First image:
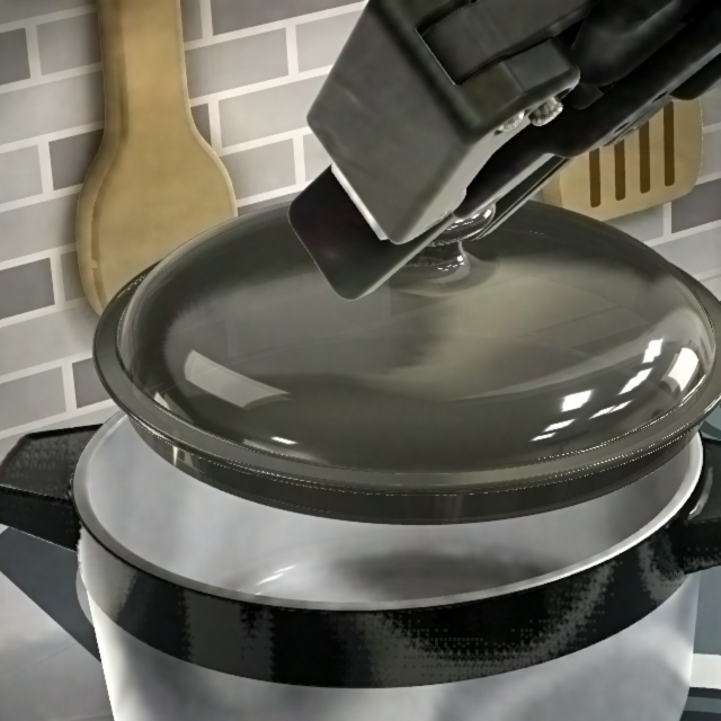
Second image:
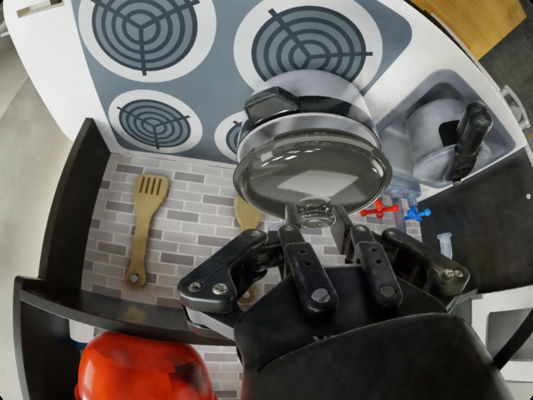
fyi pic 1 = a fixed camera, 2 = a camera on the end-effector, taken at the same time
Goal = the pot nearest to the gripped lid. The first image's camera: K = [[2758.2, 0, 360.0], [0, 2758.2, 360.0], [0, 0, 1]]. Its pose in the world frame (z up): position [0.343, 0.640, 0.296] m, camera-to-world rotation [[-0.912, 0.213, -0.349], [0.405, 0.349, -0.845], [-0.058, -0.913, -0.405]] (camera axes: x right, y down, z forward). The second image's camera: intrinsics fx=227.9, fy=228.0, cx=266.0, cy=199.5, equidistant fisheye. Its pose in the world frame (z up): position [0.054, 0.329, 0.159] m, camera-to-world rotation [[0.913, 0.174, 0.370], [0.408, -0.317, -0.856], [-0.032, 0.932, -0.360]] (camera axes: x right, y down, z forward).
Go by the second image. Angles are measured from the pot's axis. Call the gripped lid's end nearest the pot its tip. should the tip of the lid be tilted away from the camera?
no

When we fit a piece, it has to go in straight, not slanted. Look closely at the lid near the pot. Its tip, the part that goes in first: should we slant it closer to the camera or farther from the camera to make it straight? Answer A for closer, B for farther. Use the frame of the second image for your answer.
A

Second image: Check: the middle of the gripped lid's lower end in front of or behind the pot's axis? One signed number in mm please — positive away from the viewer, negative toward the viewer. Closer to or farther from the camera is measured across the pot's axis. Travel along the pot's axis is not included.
-8

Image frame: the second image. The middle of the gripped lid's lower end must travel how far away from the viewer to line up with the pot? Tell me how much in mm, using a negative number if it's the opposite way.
8
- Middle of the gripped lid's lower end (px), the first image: [415, 381]
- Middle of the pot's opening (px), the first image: [386, 454]
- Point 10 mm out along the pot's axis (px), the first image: [384, 408]
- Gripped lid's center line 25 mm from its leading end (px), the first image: [416, 263]
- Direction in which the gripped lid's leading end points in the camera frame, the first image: [0.00, 0.90, 0.45]
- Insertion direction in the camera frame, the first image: [0.06, 0.91, 0.40]
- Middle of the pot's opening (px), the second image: [309, 162]
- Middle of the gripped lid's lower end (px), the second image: [312, 176]
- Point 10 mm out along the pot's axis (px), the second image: [310, 172]
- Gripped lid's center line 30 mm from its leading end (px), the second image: [314, 211]
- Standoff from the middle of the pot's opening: 18 mm
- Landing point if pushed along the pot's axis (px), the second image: [311, 157]
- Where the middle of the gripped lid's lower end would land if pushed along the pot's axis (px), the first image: [419, 465]

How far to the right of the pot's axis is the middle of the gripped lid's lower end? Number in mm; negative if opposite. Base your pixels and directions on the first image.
6
